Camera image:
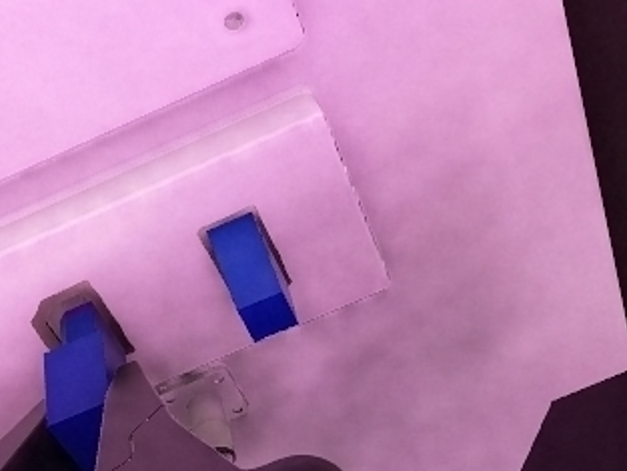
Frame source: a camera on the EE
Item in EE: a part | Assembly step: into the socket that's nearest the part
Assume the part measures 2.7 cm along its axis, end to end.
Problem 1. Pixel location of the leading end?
(90,333)

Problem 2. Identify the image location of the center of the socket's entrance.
(79,330)

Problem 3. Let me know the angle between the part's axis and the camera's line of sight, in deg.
47

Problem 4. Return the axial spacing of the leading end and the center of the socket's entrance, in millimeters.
1

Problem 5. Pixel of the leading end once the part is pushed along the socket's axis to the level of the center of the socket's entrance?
(90,331)

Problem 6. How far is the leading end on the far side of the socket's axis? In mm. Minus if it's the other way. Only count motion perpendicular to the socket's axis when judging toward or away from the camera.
+1
